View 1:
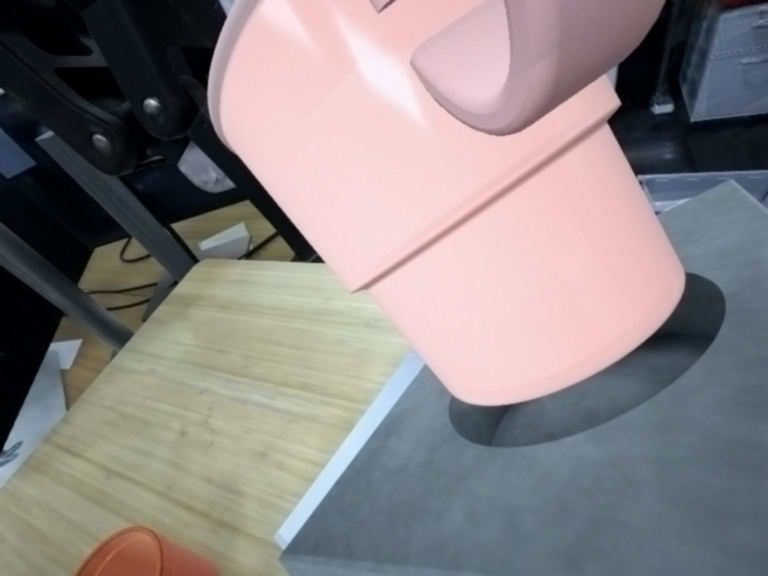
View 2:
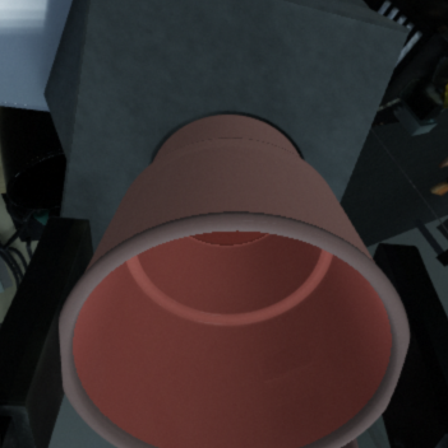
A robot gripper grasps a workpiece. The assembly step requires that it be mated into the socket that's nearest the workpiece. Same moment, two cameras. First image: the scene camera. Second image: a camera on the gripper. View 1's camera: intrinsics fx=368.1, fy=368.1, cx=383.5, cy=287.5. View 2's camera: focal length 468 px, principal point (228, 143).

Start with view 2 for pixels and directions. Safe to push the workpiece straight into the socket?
Not yet. Shift the workpiece 2.7 mm away from the camera. Then push it straight in.
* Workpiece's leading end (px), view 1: (551, 330)
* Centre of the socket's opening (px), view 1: (559, 348)
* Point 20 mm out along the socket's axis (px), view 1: (500, 263)
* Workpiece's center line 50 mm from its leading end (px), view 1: (407, 120)
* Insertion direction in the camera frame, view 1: [0.58, 0.81, 0.04]
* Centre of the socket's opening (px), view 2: (226, 187)
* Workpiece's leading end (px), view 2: (227, 184)
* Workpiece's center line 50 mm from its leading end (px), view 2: (231, 301)
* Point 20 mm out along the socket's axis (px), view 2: (227, 223)
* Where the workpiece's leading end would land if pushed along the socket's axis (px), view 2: (227, 180)
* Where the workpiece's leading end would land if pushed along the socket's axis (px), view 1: (559, 342)

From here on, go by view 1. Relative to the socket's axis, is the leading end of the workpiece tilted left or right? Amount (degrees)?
Left, 1°
